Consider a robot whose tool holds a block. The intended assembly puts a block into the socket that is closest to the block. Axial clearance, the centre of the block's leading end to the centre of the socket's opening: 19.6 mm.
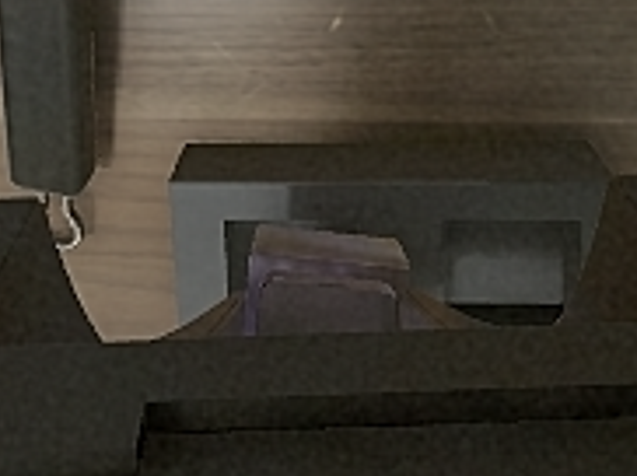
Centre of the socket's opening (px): (293, 282)
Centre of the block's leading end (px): (321, 310)
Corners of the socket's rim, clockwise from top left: (223, 219), (358, 219), (362, 344), (230, 342)
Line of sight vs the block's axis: 20.3°
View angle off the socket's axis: 38.2°
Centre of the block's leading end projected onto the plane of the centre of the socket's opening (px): (323, 250)

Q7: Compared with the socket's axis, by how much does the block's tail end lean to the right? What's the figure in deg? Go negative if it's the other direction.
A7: 1.4

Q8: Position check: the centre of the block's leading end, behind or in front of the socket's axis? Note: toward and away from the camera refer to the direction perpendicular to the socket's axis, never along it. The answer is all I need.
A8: In front

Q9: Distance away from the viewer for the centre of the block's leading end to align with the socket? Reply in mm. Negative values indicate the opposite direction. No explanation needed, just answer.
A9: 9

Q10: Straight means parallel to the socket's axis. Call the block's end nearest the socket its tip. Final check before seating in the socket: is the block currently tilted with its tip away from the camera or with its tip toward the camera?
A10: It is tilted with its tip 19.6° away from the camera.

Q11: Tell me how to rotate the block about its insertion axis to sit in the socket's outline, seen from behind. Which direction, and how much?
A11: Counterclockwise, 7.0 degrees
